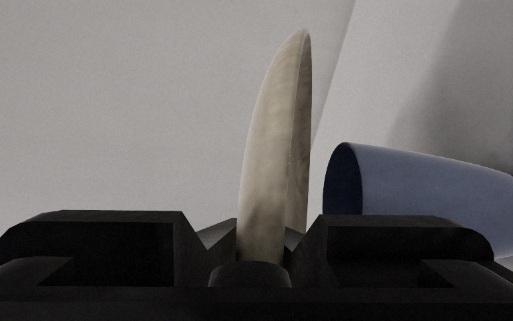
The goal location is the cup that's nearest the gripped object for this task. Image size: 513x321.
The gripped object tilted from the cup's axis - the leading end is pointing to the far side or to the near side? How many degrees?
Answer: Near side, 14°

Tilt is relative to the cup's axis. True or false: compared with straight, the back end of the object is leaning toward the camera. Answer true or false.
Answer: false

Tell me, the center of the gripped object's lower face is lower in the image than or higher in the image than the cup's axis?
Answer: Lower

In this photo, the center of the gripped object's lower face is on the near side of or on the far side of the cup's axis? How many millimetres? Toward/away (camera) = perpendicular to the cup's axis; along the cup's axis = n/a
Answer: Near side, 8.8 mm

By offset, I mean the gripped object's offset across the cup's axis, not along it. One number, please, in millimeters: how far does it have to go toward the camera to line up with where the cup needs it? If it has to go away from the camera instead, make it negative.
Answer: -8.8 mm

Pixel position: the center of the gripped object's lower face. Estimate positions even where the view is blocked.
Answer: (303, 203)

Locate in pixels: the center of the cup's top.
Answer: (338, 201)

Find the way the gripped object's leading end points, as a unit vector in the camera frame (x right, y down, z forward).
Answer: [0.97, 0.05, -0.22]

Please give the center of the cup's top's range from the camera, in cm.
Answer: 18.7 cm

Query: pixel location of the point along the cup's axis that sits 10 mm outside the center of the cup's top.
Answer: (323, 200)

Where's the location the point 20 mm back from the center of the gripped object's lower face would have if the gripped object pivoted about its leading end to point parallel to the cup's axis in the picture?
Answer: (270, 201)

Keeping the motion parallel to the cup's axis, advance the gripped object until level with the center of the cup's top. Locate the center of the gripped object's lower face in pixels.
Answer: (343, 206)
